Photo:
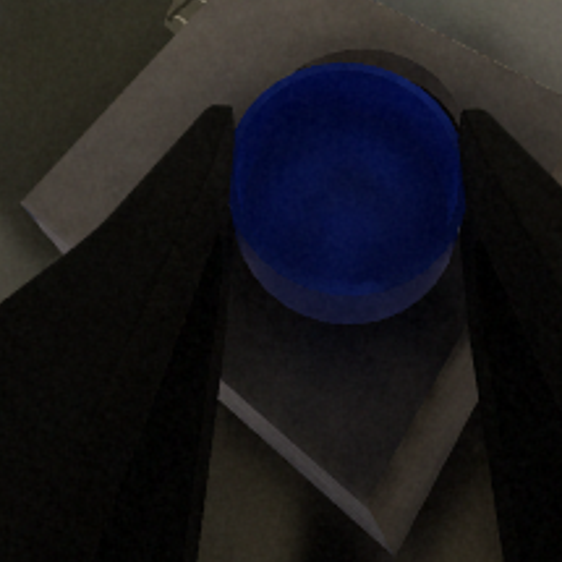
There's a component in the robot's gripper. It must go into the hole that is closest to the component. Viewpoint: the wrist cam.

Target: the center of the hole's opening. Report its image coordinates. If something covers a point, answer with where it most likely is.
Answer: (356, 142)
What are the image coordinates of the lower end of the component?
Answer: (345, 207)
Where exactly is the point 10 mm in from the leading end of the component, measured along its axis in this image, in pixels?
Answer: (346, 171)
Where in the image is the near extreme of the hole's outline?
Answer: (387, 249)
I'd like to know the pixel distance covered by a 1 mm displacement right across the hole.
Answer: 6.8
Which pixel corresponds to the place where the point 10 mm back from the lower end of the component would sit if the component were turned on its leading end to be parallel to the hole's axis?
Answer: (333, 171)
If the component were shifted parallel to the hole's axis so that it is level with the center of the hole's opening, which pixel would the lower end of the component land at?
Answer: (352, 232)
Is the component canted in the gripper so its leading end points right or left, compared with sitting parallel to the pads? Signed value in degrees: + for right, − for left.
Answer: 0
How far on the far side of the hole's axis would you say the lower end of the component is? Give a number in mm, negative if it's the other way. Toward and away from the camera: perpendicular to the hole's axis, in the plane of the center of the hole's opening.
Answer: -12.6
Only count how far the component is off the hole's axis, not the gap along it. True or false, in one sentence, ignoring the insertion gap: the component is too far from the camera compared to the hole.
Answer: False, it is not too far from the camera.
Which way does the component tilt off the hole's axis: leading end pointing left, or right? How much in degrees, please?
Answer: 8 degrees left
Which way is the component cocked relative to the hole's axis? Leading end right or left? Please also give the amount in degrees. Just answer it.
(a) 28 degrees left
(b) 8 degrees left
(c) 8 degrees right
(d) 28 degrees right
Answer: b
